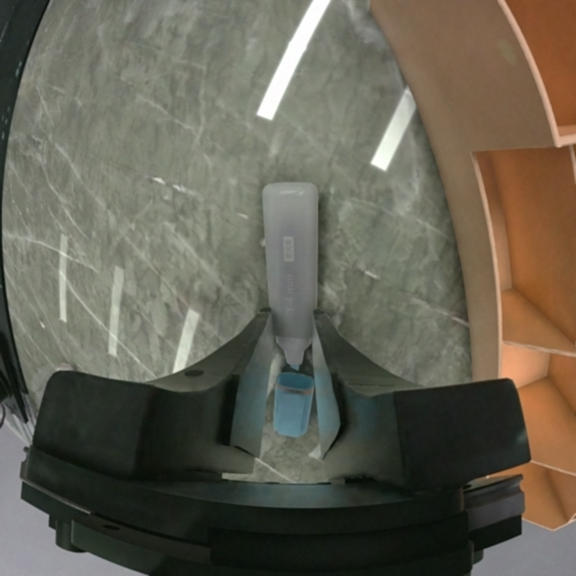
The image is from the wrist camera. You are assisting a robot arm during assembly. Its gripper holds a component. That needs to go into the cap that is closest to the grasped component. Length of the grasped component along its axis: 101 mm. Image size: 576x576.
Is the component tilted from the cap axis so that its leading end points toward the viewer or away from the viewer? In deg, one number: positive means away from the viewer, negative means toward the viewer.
4.9
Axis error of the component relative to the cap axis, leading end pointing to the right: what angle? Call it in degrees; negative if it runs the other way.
5.0
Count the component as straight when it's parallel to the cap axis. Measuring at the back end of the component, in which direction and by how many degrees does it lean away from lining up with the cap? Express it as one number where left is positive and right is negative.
+5.0°
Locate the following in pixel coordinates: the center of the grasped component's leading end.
(296, 369)
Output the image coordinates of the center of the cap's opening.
(295, 381)
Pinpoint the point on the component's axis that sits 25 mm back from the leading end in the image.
(295, 334)
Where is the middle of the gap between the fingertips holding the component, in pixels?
(292, 299)
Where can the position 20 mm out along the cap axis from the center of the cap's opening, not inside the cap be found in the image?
(298, 354)
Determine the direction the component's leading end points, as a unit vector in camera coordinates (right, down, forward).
[0.03, 0.89, 0.46]
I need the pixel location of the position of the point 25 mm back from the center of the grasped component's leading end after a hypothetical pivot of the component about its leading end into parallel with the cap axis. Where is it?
(299, 332)
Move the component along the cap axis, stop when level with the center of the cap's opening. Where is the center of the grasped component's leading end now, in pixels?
(294, 383)
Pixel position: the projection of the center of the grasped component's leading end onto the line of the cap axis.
(296, 366)
